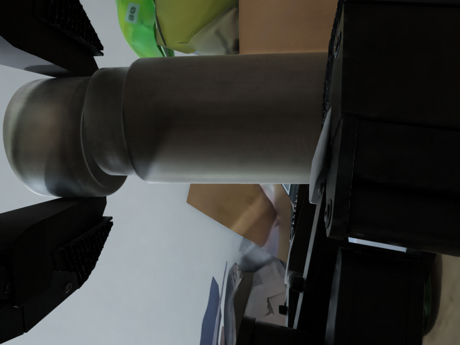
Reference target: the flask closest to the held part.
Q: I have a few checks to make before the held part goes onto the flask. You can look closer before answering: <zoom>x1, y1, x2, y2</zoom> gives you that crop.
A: <zoom>0, 0, 220, 220</zoom>
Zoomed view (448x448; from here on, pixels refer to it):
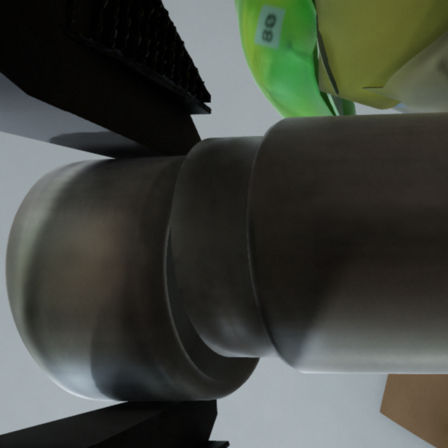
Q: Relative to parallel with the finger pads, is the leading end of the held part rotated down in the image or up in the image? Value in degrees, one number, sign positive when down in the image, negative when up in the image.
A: -1
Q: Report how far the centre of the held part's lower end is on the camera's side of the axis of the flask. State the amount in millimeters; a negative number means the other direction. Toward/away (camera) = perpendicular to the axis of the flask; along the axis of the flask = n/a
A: -2.6
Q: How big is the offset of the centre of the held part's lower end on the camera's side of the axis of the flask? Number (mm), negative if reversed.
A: -2.6
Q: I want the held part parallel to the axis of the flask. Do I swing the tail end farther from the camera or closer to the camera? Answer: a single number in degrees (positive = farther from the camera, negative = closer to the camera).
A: 0
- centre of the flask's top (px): [228, 250]
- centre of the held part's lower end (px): [224, 279]
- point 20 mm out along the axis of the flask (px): [153, 252]
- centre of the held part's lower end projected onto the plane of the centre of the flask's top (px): [235, 279]
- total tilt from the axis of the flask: 0°
